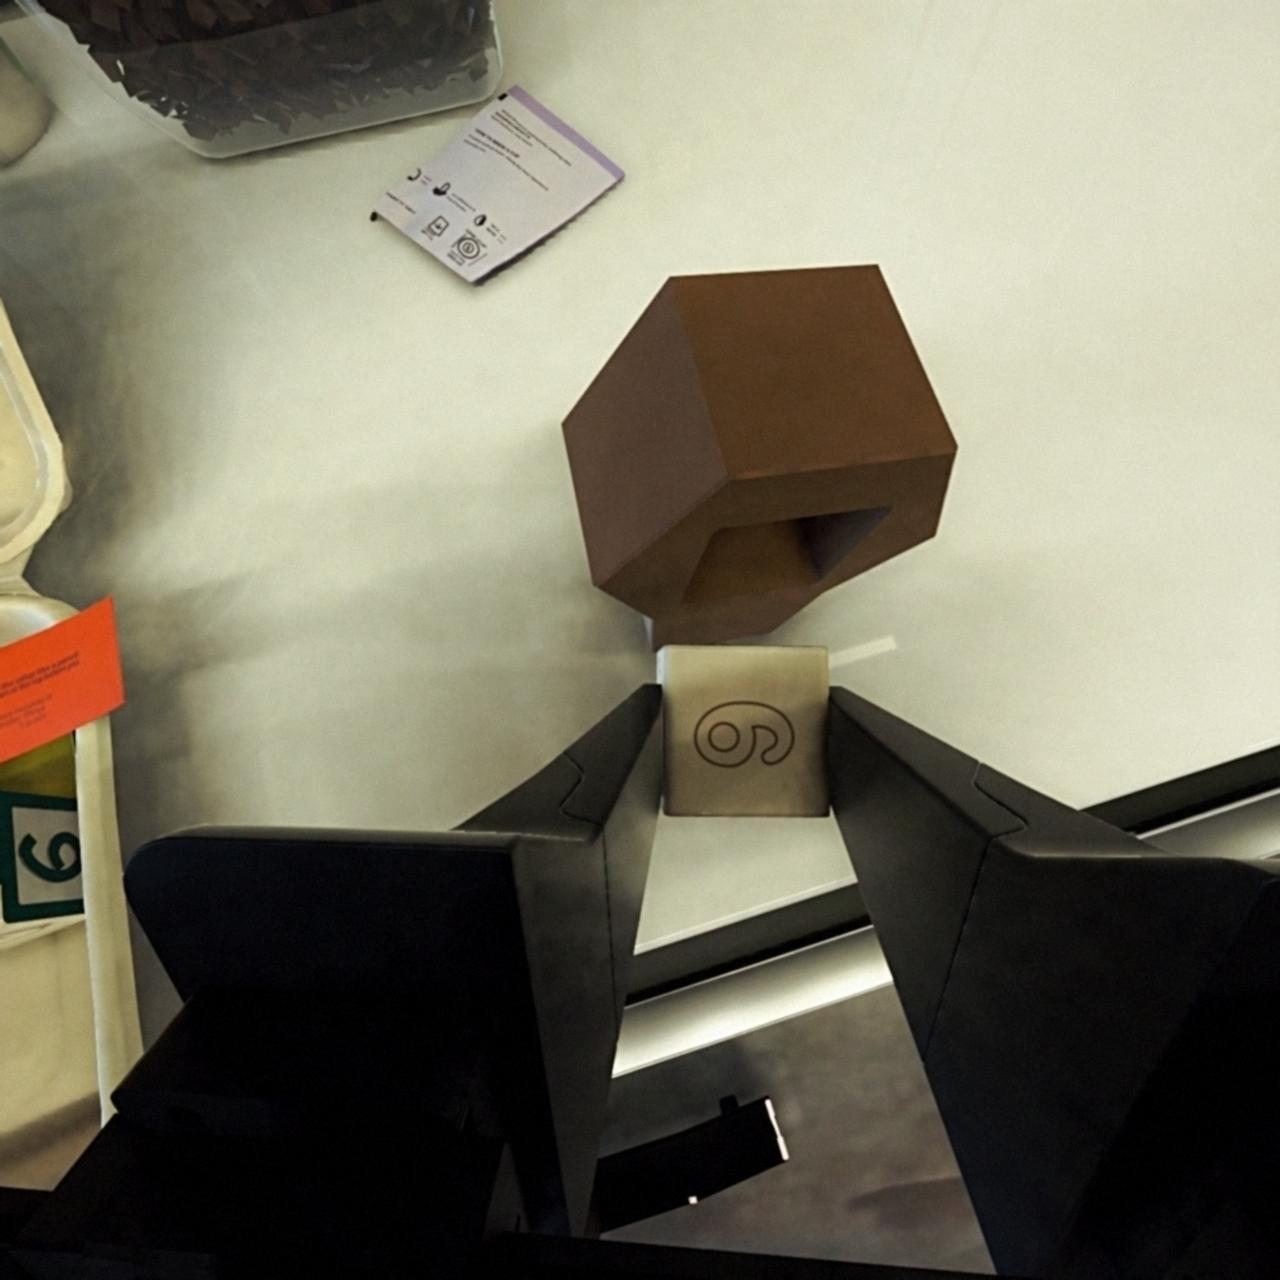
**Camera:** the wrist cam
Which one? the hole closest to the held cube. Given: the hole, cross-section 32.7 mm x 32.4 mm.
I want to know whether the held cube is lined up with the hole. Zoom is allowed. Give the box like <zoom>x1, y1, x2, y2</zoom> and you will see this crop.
<zoom>490, 410, 980, 900</zoom>
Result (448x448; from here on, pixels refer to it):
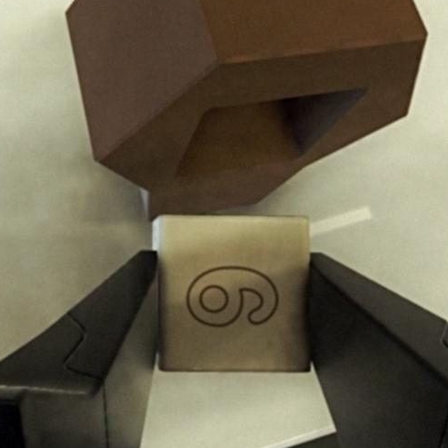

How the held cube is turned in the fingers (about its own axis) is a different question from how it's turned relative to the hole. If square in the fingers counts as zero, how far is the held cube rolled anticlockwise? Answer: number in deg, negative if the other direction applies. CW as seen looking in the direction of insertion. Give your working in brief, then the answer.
Across its leading end, its midline runs from [155, 218] to [287, 219]
Square in the fingers, that would run from [155, 218] to [289, 219]
So it's rolled about 5° clockwise
Answer: -5

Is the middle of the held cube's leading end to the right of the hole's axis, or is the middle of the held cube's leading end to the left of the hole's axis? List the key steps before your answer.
Leading end at [221, 219], hole at [260, 138]
Gap along the axis ≈ 12.3 mm
Pushed straight in, it lands at [208, 169]
Its miss has a component of 58.4 px to the left
Scale that way ≈ 4.64 px/mm
Offset = 58.4 / 4.64 = 12.6 mm
Answer: left

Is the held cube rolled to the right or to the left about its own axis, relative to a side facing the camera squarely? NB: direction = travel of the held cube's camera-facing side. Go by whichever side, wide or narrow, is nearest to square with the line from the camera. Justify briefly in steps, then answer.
Across its leading end, its midline runs from [155, 218] to [287, 219]
Square to the camera, that would run from [156, 218] to [290, 219]
So it's rolled about 10° to the right
Answer: right

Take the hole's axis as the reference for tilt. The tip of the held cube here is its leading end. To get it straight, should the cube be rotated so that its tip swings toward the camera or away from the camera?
Away from the camera

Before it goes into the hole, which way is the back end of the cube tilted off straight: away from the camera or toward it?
The back end is tilted 9° away from the camera.

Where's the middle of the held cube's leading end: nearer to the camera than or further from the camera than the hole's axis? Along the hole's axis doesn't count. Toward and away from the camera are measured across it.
further

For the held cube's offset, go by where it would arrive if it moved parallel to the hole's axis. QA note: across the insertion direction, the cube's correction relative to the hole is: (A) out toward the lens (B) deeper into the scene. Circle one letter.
A

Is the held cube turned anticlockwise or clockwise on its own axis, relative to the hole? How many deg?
6 degrees anticlockwise

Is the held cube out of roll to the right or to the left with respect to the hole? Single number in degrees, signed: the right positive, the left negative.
-6
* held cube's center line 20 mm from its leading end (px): [221, 309]
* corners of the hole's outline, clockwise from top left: [204, 109], [373, 86], [299, 158], [172, 178]
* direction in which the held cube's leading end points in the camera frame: [0.01, -1.00, 0.07]
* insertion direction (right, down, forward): [-0.20, -0.94, 0.28]
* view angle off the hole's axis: 69 degrees
